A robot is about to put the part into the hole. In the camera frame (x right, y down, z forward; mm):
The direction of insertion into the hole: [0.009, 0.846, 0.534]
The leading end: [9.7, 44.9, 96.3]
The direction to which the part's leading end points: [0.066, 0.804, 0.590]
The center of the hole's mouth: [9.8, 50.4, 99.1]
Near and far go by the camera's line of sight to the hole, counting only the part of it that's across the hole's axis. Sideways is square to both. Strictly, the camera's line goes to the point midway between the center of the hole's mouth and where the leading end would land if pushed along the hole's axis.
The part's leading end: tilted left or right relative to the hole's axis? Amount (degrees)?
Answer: Right, 3 degrees
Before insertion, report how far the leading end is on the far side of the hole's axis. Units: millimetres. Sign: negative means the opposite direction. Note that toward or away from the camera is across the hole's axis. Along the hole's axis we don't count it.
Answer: 0.5
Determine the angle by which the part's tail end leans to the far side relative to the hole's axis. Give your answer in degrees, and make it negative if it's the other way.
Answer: -4
